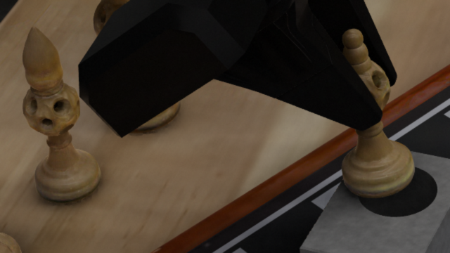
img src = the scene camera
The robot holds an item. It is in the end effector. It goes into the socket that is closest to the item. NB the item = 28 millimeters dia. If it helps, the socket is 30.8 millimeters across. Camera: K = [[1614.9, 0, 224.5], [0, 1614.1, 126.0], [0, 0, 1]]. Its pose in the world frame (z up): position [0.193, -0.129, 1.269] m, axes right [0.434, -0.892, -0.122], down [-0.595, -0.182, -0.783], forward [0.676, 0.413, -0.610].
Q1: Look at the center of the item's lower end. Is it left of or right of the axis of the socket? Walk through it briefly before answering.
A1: Bottom at (380, 178), socket at (397, 190)
Gap along the axis ≈ 2.6 mm
Pushed straight in, it lands at (380, 183)
Its miss has a component of 16.2 px left
Scale that way ≈ 2.58 px/mm
Offset = 16.2 / 2.58 = 6.3 mm
Final answer: Left

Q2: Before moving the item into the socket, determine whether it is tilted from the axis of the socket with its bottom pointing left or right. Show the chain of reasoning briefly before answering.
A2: Bottom at (380, 178)
50 mm back along its center line: (357, 70)
If it were straight, that would be at (371, 75)
The difference has a component of 13.2 px left
At about 2.7 px/mm, that's 13.2 / 2.7 = 4.9 mm
Its upper end leans asin(4.9 / 50) = 6° that way, so its bottom points right
Final answer: Right

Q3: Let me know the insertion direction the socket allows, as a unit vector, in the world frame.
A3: [0.00, 0.00, -1.00]

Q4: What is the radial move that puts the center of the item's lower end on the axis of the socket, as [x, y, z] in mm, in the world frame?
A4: [-2.0, -7.8, 0.0]

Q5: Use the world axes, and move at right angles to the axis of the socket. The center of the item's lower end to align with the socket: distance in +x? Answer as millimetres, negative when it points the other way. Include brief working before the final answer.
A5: Move right ≈ 6.3 mm, along [0.41, -0.91, 0.00]
Move away from the camera ≈ -5.0 mm, along [0.91, 0.41, 0.00]
x: 6.3 × 0.41 + -5.0 × 0.91 = -2.0 mm
Final answer: -2.0

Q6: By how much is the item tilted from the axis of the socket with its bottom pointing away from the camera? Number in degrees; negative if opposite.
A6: -5

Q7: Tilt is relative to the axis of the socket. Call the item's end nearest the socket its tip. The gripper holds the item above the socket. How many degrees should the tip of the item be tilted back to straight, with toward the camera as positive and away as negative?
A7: -5°

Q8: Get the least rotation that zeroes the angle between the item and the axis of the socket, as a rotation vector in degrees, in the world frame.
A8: [7, -2, 0]

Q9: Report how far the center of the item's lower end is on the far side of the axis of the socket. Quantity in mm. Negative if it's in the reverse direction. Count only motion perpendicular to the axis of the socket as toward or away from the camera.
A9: 5.0
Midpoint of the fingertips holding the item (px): (379, 103)
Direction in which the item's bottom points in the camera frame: [0.22, 0.82, 0.52]
